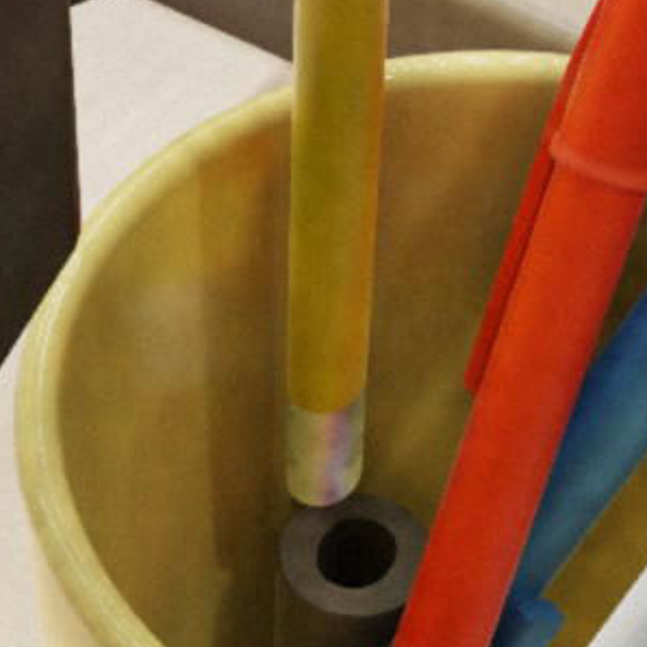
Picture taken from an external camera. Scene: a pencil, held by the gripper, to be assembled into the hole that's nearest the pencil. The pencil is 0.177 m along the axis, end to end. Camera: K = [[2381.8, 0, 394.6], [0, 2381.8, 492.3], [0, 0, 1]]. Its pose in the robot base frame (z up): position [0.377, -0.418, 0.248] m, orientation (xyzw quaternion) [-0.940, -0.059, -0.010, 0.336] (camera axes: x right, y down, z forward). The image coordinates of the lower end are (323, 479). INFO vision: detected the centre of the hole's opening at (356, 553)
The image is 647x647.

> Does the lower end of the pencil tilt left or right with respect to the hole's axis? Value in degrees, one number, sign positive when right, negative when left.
0.8
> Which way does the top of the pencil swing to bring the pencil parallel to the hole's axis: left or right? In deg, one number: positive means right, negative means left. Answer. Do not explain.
0.8
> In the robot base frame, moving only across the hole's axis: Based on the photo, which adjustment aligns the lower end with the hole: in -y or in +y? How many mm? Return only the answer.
0.1 mm +y
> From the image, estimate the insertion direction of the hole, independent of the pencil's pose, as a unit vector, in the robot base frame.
[0.00, 0.00, -1.00]
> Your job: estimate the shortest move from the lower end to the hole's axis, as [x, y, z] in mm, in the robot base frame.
[4.0, 0.1, 0.0]
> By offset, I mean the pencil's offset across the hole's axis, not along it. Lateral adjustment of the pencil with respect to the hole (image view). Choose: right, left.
Right
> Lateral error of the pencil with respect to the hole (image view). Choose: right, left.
Left
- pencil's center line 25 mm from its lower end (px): (329, 307)
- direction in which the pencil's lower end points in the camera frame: [-0.05, 0.63, 0.77]
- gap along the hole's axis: 11.6 mm
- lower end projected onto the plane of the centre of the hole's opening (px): (319, 549)
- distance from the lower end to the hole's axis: 4.0 mm
